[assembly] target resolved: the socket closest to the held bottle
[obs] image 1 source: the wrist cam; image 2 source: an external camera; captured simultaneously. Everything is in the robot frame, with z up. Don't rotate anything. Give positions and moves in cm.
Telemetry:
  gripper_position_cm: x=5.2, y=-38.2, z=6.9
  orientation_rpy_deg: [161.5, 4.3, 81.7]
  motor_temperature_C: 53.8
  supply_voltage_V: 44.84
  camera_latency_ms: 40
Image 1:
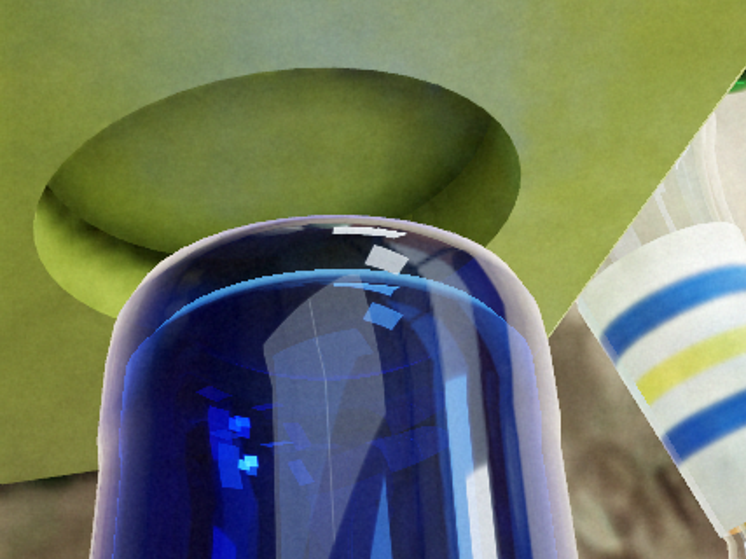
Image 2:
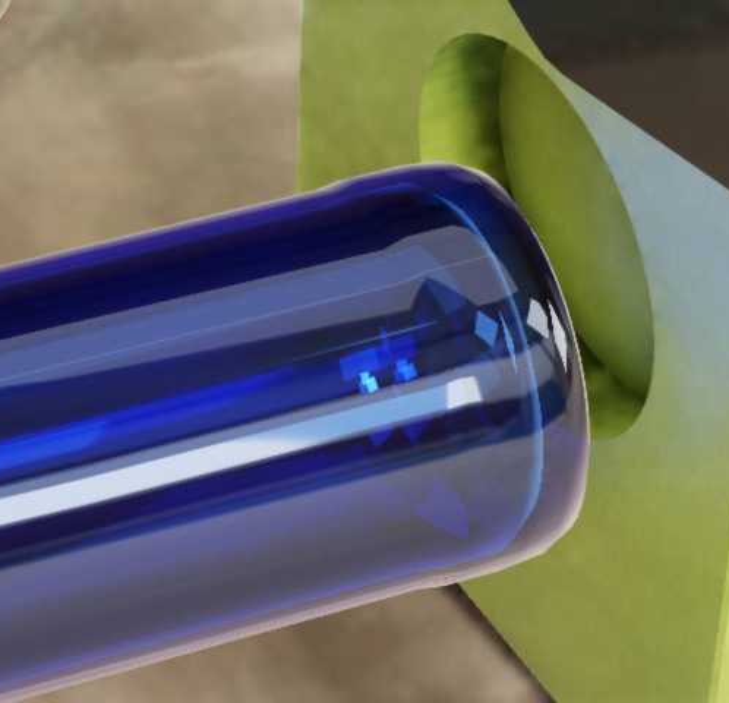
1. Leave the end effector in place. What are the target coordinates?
x=5.2, y=-38.2, z=6.9
